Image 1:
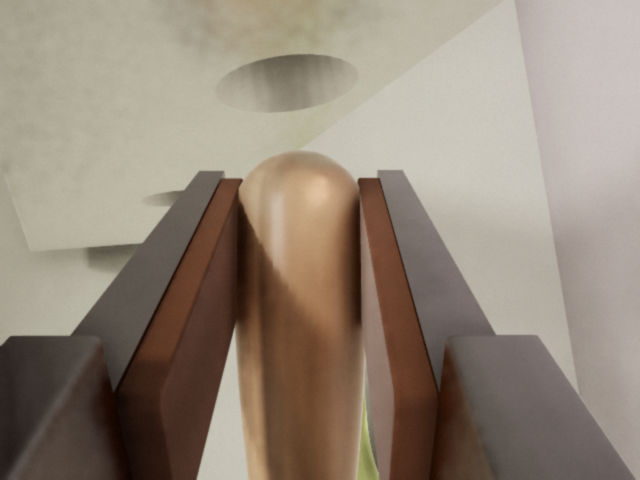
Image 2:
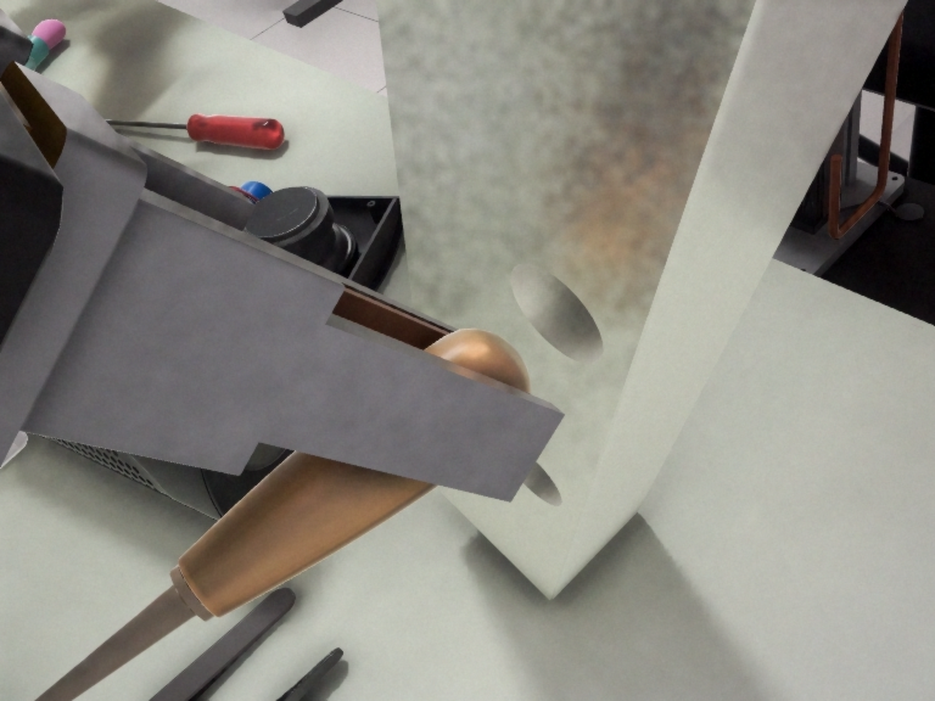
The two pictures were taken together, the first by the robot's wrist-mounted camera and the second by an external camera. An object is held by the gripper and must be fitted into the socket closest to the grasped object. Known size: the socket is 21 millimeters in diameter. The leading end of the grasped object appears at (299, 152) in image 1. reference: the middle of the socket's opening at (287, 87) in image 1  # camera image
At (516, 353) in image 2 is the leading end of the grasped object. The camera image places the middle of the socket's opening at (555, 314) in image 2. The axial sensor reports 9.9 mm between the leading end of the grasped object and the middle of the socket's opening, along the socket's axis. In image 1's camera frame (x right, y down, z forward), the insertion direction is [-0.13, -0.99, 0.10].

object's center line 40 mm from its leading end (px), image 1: (299, 434)
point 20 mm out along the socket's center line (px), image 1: (305, 221)
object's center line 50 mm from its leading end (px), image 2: (260, 545)
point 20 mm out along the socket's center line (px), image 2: (469, 390)
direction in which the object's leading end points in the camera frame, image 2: [0.79, -0.58, 0.22]
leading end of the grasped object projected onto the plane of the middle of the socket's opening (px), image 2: (558, 317)
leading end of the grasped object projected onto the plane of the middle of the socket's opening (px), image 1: (291, 87)
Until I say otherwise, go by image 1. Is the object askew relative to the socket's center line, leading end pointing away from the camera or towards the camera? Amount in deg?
towards, 0.9°
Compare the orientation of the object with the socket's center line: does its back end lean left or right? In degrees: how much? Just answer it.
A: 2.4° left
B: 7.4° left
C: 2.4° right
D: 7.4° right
B
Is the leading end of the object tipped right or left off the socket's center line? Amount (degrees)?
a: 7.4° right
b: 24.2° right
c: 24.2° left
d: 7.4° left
a
